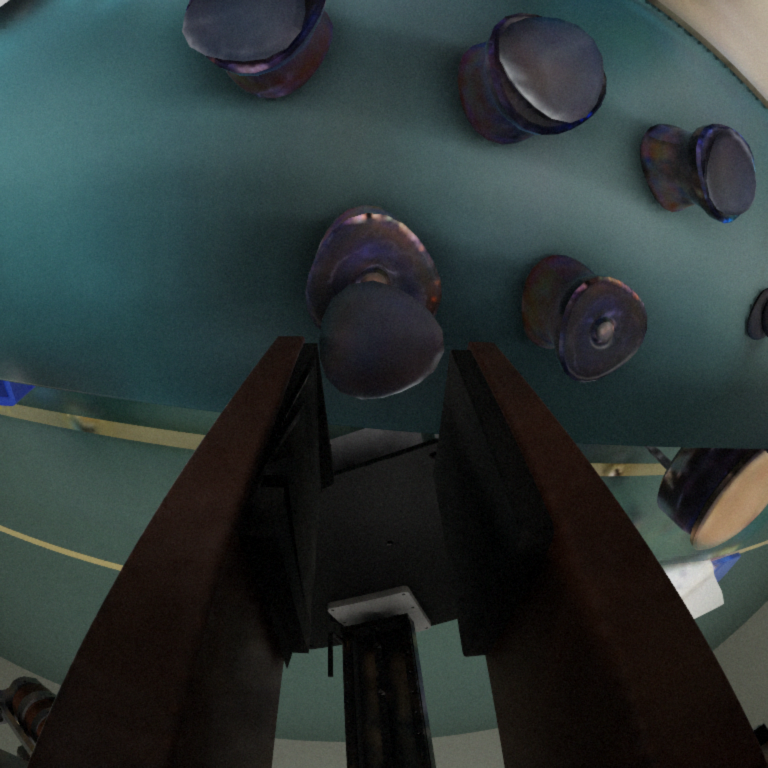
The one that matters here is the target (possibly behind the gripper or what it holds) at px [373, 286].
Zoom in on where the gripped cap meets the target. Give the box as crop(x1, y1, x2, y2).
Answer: crop(220, 140, 550, 470)
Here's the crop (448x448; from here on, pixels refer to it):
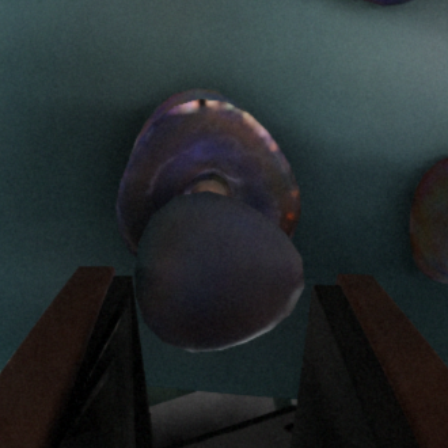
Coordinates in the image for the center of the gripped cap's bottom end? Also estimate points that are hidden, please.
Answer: (214, 274)
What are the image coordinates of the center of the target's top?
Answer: (208, 198)
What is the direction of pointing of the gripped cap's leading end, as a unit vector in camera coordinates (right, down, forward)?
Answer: [-0.03, -0.46, 0.89]
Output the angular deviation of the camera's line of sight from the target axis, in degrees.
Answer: 15
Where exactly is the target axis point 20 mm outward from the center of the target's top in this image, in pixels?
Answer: (220, 254)
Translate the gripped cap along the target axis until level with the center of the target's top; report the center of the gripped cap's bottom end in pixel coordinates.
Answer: (211, 257)
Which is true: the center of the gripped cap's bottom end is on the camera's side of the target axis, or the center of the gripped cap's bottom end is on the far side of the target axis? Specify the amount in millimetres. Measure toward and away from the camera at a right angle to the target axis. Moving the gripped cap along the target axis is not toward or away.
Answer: 7.8 mm to the far side
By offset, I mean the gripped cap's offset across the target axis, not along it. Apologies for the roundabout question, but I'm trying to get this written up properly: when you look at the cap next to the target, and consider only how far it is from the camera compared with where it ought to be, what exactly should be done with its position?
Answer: Move it closer to the camera
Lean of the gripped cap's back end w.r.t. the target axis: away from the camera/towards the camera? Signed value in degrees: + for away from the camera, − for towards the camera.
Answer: -2
